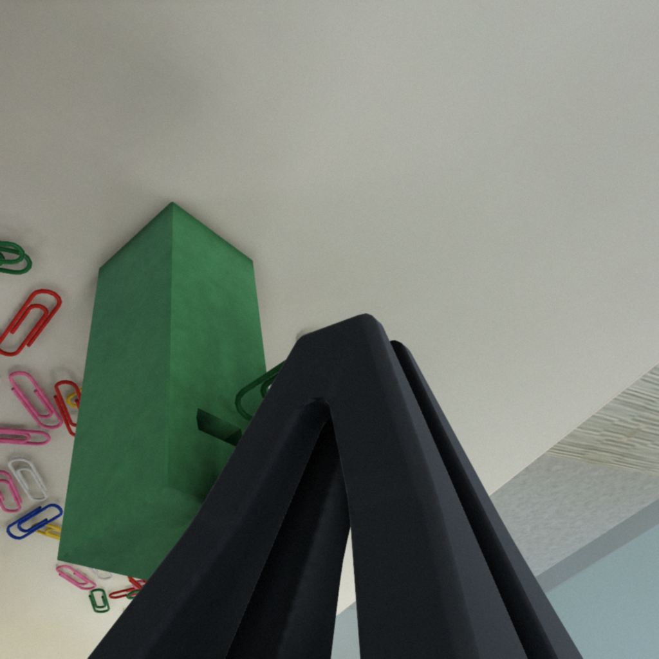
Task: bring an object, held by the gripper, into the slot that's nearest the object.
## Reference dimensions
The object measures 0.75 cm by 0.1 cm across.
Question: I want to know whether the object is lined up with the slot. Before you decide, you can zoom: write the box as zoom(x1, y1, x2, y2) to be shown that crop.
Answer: zoom(170, 370, 280, 480)
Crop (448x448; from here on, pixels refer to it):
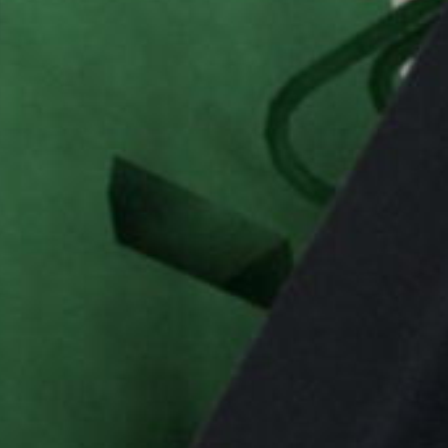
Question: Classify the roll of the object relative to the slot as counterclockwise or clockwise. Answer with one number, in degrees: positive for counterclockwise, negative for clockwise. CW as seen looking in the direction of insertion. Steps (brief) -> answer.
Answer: Across its leading end, its midline runs from (242, 131) to (329, 226)
Matched to the slot, that would run from (238, 153) to (331, 204)
So it's rolled about 27° clockwise
=> -27
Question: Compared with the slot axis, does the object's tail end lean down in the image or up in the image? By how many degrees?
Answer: Down, 1°
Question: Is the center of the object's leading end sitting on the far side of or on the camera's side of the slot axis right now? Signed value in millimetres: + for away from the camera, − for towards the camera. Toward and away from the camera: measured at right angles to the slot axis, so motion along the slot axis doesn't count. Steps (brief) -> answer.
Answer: Leading end at (285, 179), slot at (206, 240)
Gap along the axis ≈ 2.5 mm
Pushed straight in, it lands at (245, 206)
Its miss has a component of 51.4 px away from the camera
Scale that way ≈ 13.7 px/mm
Offset = 51.4 / 13.7 = 3.8 mm
=> +3.8
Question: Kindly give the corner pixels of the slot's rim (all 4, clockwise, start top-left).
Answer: (106, 150), (295, 241), (302, 326), (108, 239)
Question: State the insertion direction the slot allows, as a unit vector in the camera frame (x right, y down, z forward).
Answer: [-0.76, 0.53, 0.38]
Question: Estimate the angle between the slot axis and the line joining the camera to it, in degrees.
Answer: 54°
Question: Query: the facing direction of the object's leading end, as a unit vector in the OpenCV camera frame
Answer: [-0.78, 0.52, 0.34]
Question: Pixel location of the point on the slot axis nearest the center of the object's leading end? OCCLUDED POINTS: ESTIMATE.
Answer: (247, 212)
